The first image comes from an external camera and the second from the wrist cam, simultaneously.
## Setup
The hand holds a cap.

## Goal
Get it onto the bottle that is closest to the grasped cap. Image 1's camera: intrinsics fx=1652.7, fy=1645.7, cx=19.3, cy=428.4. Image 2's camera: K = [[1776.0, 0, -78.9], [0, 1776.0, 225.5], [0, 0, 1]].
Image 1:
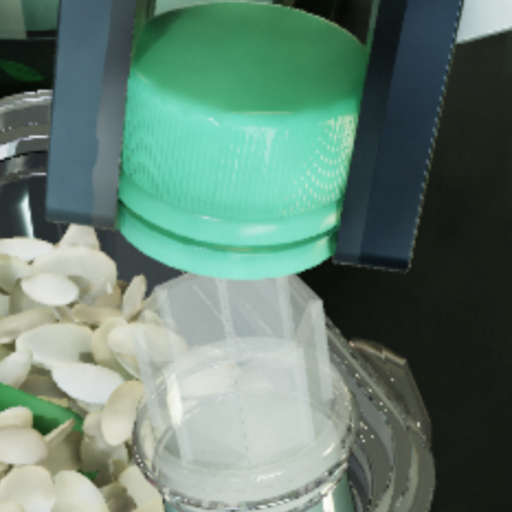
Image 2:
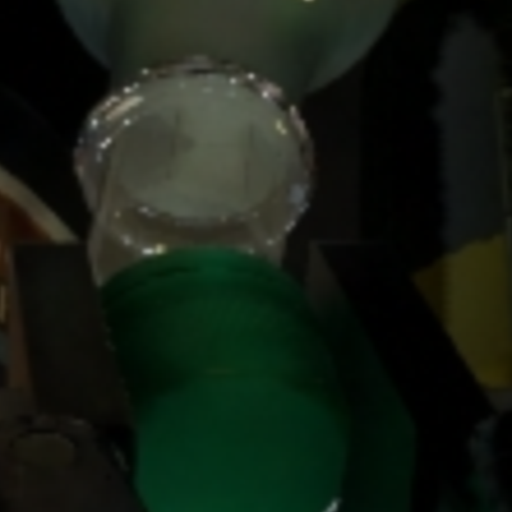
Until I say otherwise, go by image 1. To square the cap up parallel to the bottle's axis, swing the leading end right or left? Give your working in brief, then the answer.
Leading end at (229, 211)
10 mm back along its center line: (239, 127)
If it were straight, that would be at (216, 130)
The difference has a component of 23.6 px right
At about 10.08 px/mm, that's 23.6 / 10.08 = 2.3 mm
Its tail end leans asin(2.3 / 10) = 13° that way, so its leading end points left
Answer: right
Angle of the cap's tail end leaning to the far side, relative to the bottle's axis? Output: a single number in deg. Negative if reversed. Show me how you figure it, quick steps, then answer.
If it were straight, the cap would be seen about 55° from end-on
It's seen about 57° from end-on
Its tail end leans 57 - 55 = 2° to the far side, so its leading end points to the near side
Answer: 2
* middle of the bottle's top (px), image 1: (225, 316)
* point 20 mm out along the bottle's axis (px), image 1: (200, 166)
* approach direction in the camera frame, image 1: [0.21, 0.73, 0.65]
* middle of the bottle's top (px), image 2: (181, 260)
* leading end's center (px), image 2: (191, 348)
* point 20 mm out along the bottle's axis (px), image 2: (163, 387)
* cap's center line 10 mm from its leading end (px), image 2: (207, 414)
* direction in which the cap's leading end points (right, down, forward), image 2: [-0.03, -0.56, 0.83]
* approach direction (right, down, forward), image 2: [0.20, -0.60, 0.77]
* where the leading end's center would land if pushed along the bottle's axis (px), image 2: (202, 261)
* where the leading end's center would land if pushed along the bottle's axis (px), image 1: (245, 314)
